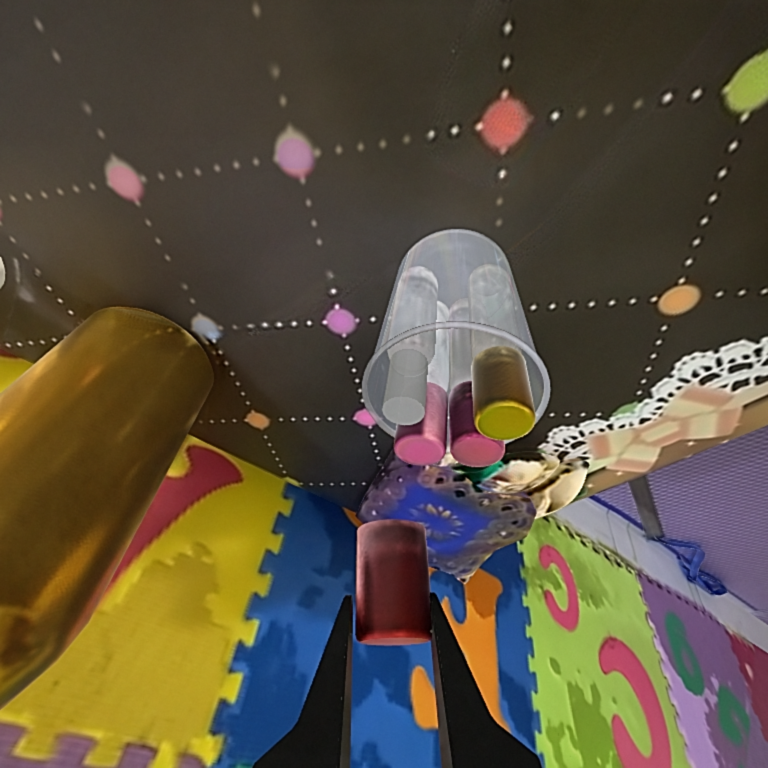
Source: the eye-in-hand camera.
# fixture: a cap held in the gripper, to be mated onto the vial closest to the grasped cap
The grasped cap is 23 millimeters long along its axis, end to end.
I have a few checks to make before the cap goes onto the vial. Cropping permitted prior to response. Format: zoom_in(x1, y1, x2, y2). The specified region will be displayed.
zoom_in(140, 200, 570, 630)
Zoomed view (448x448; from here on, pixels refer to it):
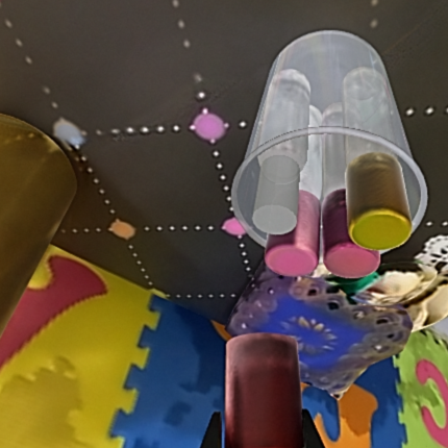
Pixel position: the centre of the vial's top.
(274, 220)
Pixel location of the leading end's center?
(261, 344)
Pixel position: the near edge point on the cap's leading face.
(263, 331)
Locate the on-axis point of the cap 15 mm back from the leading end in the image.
(263, 414)
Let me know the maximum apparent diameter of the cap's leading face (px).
71 px
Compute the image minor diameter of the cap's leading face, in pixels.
24 px
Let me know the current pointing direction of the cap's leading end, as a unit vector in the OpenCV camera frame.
[-0.02, -0.79, 0.61]
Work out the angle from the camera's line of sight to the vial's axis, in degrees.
48.6 deg
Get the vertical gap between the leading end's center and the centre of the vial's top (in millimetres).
33.5 mm
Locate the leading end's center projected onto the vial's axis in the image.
(261, 331)
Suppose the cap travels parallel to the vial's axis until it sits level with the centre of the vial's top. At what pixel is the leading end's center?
(273, 235)
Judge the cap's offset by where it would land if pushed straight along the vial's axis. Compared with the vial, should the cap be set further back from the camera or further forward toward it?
Further forward
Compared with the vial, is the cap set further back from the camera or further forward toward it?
Further back
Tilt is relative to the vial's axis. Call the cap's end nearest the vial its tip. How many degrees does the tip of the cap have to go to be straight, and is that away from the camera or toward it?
7.1°, away from the camera
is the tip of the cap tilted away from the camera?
no
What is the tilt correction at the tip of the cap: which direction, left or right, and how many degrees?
Right, 8.2°
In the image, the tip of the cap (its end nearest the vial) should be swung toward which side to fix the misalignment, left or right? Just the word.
right
